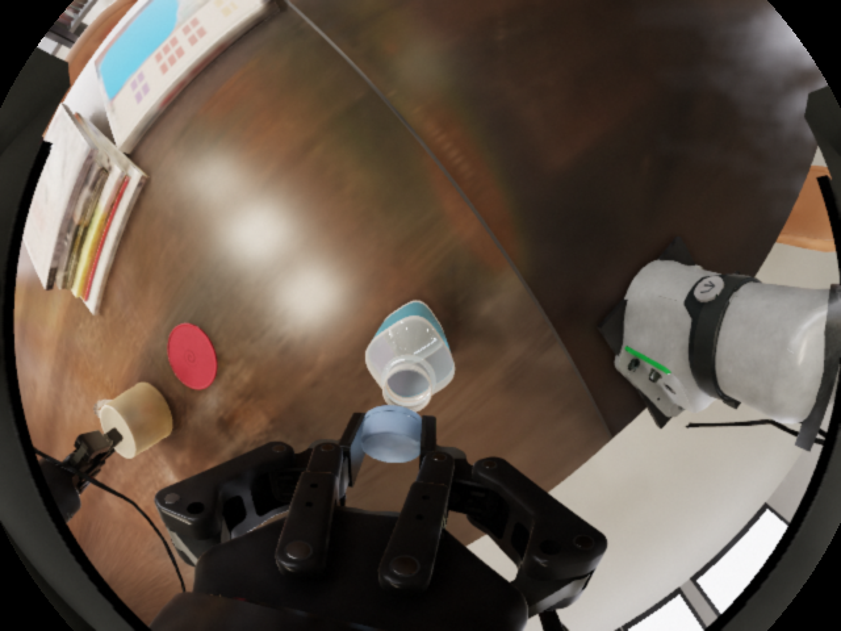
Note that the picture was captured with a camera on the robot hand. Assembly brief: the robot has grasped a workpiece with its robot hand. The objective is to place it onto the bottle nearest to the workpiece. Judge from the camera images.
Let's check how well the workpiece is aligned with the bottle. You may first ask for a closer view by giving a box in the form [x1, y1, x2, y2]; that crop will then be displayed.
[310, 340, 470, 500]
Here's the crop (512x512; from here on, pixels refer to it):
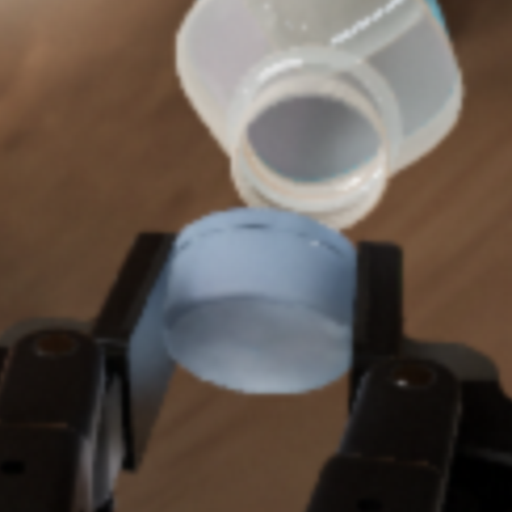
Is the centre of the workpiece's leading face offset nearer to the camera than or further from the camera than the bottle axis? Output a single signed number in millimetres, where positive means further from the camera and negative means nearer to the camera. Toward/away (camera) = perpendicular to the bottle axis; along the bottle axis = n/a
13
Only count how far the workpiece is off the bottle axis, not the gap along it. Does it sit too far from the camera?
Yes.
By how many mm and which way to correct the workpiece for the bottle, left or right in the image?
5 mm right
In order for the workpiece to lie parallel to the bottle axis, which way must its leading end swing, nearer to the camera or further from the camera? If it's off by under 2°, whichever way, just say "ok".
further
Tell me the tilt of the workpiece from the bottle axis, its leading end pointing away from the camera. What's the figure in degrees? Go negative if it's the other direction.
-25
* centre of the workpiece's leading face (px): [267, 266]
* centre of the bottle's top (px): [310, 165]
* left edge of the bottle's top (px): [230, 154]
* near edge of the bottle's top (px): [320, 90]
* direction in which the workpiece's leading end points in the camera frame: [0.03, -0.57, 0.82]
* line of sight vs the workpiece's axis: 55°
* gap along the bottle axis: 14 mm
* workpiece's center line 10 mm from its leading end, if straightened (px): [262, 297]
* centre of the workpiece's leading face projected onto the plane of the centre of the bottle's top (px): [273, 228]
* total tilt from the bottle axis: 25°
